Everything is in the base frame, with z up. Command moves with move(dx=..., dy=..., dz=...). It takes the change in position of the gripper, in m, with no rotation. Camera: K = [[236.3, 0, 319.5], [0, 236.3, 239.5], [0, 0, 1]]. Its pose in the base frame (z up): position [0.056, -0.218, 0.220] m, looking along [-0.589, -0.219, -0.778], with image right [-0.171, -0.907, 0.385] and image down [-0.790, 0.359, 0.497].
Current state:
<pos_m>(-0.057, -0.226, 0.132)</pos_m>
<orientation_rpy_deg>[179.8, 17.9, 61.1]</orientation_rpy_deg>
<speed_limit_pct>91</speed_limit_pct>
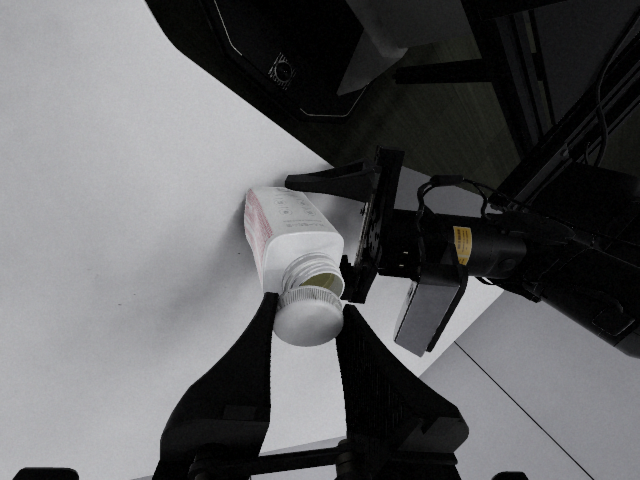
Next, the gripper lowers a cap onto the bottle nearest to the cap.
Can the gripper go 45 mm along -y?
move(dx=0.000, dy=-0.045, dz=0.000)
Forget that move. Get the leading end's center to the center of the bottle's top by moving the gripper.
move(dx=-0.002, dy=-0.011, dz=-0.009)
